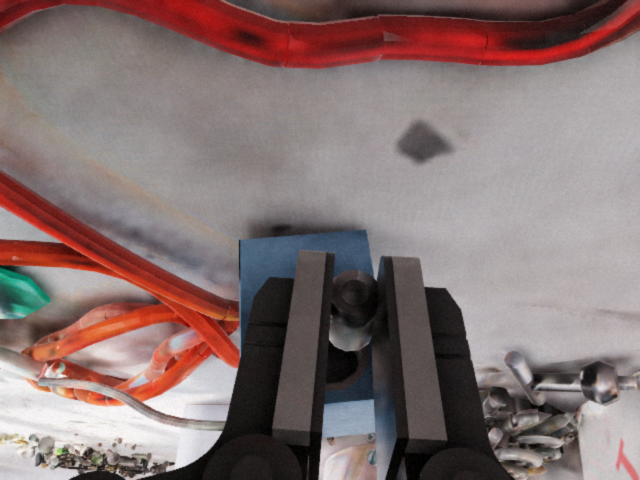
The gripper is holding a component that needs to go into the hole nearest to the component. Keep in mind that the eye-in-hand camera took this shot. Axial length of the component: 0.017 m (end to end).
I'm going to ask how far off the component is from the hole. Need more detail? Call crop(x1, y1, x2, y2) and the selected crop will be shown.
crop(260, 200, 440, 380)
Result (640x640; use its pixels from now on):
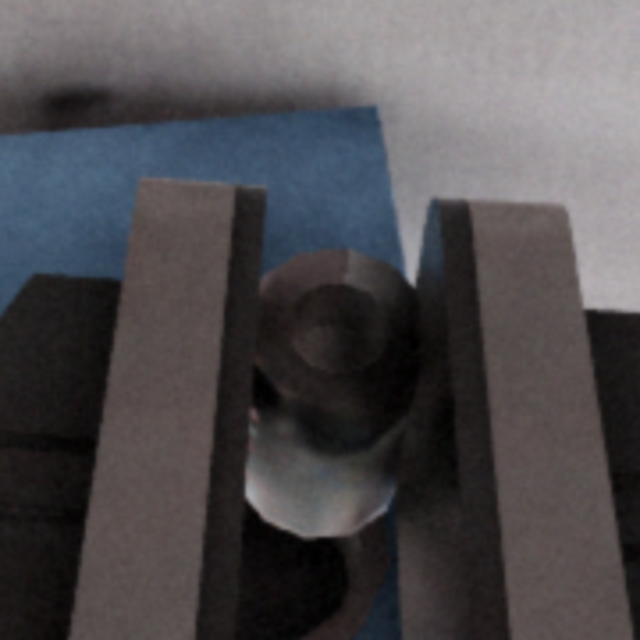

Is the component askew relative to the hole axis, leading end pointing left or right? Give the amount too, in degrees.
2° left

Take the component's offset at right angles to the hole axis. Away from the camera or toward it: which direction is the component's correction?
Toward the camera.

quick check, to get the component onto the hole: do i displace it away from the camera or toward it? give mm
toward the camera, 4.1 mm

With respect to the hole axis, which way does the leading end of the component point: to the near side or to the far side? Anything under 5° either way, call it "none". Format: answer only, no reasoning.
none
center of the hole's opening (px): (245, 538)
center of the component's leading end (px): (316, 470)
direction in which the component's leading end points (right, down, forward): [-0.02, 0.60, 0.80]
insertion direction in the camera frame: [0.01, 0.55, 0.84]
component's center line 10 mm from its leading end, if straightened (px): (322, 401)
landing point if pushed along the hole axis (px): (315, 480)
